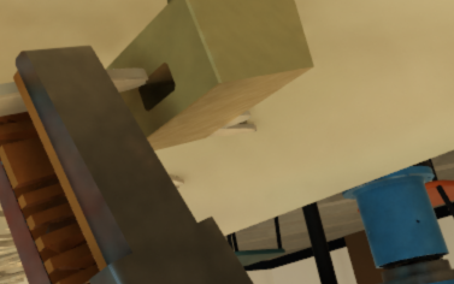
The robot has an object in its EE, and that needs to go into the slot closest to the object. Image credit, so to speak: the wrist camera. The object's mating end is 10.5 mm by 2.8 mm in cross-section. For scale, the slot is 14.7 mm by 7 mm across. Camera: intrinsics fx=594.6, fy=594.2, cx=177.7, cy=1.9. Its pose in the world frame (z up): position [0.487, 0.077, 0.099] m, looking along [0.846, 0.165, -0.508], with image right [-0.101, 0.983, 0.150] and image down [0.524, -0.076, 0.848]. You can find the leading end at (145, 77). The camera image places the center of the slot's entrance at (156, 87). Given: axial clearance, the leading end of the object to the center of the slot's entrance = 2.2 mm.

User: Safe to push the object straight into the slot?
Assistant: No. Swing the object's back end 12° away from the camera, pivoting on its leading end. Turn it 2° clockwise, as seen from its back end. Move the object 2.8 mm down in the image. Then guide it straight in.

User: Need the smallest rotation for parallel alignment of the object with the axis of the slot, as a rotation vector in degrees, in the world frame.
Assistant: [5, 0, 11]

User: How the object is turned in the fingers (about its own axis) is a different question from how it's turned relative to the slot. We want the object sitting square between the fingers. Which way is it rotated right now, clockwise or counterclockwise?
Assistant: Right now it's rotated clockwise, by 6°.

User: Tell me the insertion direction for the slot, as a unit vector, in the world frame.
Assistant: [0.40, 0.89, -0.23]

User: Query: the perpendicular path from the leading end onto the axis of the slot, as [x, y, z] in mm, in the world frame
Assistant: [0.5, 0.5, 2.8]

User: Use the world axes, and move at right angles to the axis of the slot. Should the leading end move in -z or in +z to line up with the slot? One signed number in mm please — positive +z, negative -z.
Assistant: 2.8
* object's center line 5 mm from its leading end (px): (129, 79)
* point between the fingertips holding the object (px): (31, 84)
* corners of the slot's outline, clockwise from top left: (137, 86), (166, 60), (176, 88), (146, 113)
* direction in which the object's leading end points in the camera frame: [0.66, -0.02, 0.75]
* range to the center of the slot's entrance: 14.1 cm
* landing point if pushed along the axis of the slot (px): (152, 75)
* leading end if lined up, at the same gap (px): (148, 88)
